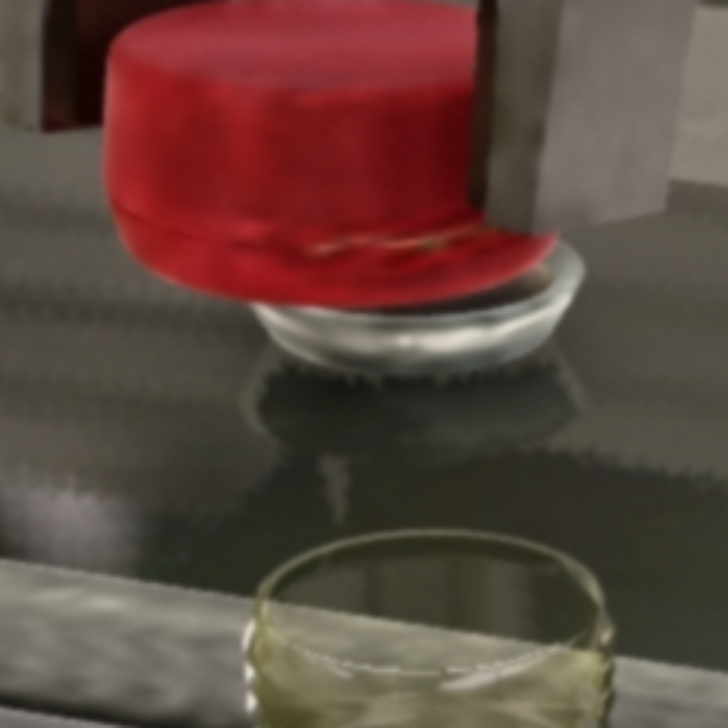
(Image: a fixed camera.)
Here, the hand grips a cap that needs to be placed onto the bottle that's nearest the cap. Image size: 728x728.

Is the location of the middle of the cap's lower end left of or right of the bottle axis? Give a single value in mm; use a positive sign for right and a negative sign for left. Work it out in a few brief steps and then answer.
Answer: Leading end at (344, 242), bottle at (430, 598)
Gap along the axis ≈ 25.8 mm
Pushed straight on, it lands at (355, 513)
Its miss has a component of 72.3 px left
Scale that way ≈ 11.46 px/mm
Offset = 72.3 / 11.46 = 6.3 mm
Answer: -6.3
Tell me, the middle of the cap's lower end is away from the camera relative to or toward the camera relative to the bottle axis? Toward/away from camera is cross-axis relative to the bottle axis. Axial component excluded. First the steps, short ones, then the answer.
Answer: Leading end at (344, 242), bottle at (430, 598)
Gap along the axis ≈ 25.8 mm
Pushed straight on, it lands at (355, 513)
Its miss has a component of 86.7 px away from the camera
Scale that way ≈ 4.6 px/mm
Offset = 86.7 / 4.6 = 18.8 mm
Answer: Away
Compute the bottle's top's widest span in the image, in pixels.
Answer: 352
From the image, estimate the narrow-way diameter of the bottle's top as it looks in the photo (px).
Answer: 146
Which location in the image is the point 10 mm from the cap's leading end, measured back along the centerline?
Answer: (338, 130)
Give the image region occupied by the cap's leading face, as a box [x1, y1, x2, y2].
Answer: [123, 181, 559, 314]
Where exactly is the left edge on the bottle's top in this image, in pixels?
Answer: (251, 603)
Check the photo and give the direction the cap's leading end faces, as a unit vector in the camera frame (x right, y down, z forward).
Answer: [-0.06, 0.89, 0.45]
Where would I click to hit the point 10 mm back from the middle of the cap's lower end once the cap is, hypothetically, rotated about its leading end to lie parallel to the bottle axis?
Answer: (339, 130)
